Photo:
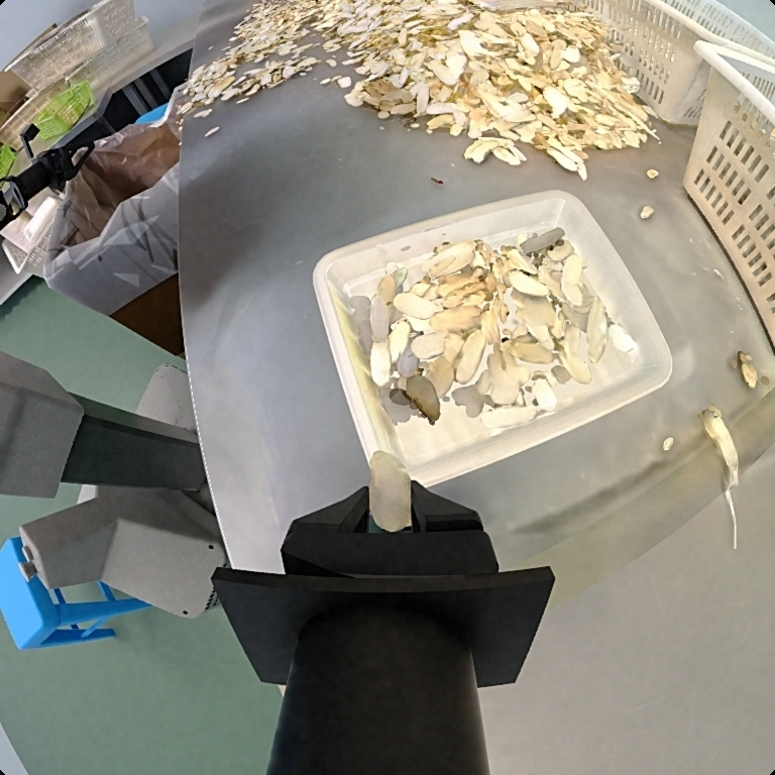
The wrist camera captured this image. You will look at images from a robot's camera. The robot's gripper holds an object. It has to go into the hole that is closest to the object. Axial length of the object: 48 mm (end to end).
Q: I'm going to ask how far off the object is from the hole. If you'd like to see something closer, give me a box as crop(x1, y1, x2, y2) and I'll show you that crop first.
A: crop(330, 420, 460, 550)
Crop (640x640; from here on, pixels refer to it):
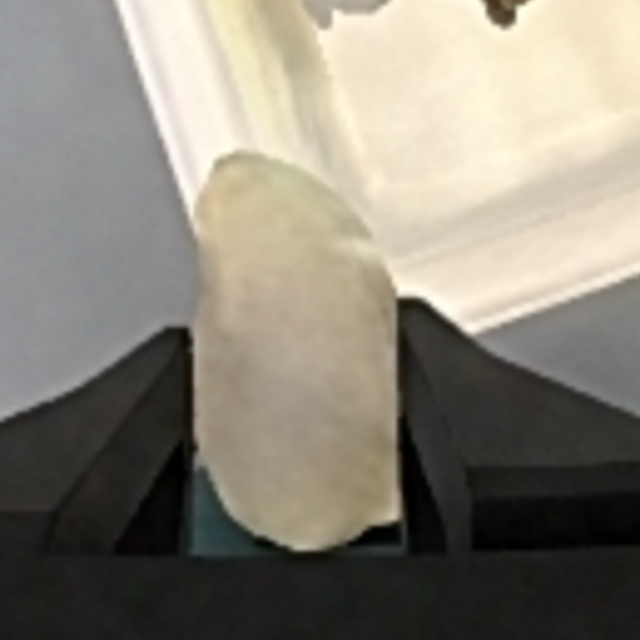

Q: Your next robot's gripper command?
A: Tilt the object's tail end 9 degrees closer to the camera, pivoting on its leading end. Shift the object 5.4 mm right and 2.4 mm farther from the camera. Then slide it straight in.

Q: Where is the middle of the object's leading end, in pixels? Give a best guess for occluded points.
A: (323, 548)

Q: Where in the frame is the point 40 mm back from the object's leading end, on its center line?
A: (272, 220)

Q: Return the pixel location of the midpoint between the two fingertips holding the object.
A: (294, 361)

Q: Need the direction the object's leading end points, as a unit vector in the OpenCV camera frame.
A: [0.14, 0.99, 0.08]

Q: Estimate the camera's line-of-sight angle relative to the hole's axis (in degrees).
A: 55 degrees

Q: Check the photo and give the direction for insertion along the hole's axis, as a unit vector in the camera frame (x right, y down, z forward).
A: [0.16, 0.96, 0.24]

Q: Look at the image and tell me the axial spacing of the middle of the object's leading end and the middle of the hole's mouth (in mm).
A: 0.9 mm

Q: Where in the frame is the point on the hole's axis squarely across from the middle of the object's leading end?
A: (368, 528)

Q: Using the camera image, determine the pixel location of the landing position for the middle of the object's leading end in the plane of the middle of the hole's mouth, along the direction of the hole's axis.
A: (324, 555)

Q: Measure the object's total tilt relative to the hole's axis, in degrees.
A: 9 degrees
